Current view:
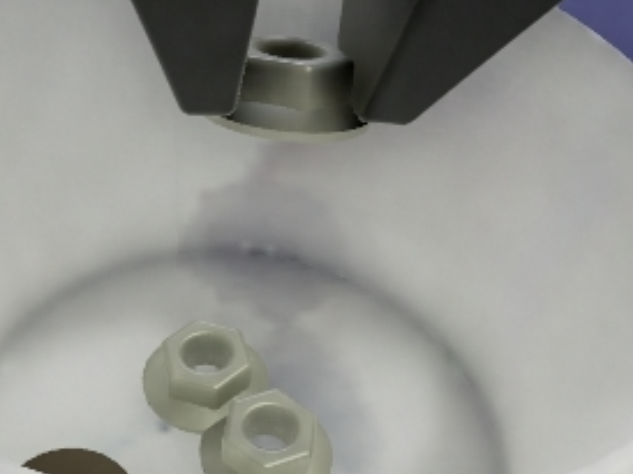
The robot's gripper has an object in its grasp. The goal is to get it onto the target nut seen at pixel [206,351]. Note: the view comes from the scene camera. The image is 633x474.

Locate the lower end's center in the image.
(285, 111)
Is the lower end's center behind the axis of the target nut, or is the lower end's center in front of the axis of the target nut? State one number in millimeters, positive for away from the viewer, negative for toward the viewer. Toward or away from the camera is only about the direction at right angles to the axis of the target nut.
2
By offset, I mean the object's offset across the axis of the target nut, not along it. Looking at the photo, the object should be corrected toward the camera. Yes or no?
Yes
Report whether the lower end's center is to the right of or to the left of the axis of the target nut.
right
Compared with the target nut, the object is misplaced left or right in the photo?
Right
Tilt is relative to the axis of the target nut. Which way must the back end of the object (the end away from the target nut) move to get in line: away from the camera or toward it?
Toward it
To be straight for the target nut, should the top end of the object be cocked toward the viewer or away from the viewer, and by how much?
Toward the viewer, 14°
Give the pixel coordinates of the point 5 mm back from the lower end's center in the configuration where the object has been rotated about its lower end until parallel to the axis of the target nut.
(290, 59)
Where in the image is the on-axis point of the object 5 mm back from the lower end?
(290, 53)
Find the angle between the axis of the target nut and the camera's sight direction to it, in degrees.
40 degrees
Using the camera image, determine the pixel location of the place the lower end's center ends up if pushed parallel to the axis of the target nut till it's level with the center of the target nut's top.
(260, 342)
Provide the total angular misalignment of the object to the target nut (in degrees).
14 degrees
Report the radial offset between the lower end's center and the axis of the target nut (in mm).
6 mm
